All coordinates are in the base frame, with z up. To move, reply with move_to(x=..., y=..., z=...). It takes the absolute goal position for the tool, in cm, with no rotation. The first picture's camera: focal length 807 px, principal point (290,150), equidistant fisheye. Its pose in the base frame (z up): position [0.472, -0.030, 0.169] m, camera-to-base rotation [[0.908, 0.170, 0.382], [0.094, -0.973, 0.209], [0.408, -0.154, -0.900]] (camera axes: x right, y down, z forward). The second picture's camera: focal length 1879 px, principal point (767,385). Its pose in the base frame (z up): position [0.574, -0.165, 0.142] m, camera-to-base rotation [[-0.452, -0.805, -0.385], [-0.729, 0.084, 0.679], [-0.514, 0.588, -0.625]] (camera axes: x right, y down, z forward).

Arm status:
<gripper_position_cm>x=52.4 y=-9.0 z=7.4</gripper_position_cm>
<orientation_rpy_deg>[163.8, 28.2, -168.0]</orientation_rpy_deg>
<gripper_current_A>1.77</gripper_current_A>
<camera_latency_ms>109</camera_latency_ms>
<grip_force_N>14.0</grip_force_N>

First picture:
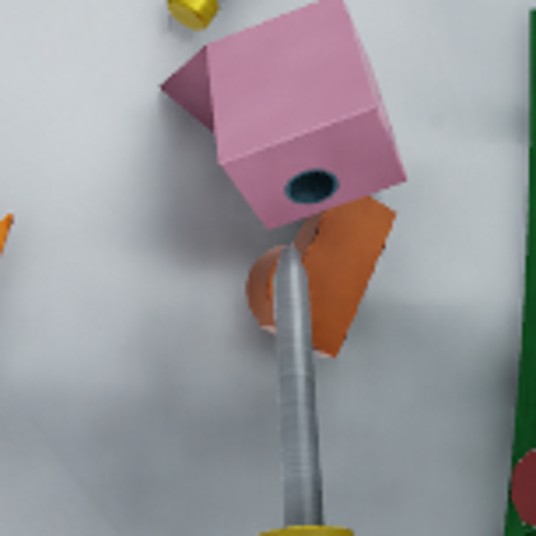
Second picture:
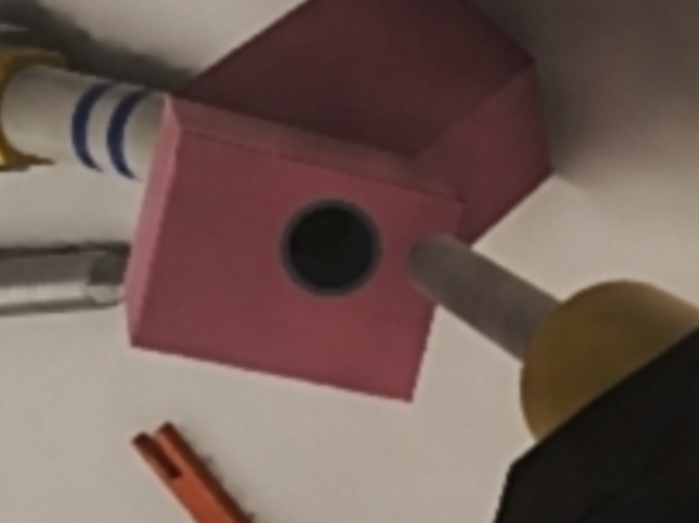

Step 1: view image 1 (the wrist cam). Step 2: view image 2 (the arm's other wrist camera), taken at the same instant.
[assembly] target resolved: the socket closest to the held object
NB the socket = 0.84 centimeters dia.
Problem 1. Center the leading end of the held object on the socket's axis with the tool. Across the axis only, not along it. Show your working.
Now at x=52.4 y=-9.0 z=7.4
Move by x=0.3 y=0.4 z=0.6
x: 52.4 + 0.3 = 52.7
y: -9.0 + 0.4 = -8.6
z: 7.4 + 0.6 = 8.0
Answer: move_to(x=52.7, y=-8.6, z=8.0)
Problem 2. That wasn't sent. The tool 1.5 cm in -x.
move_to(x=50.9, y=-9.0, z=7.4)
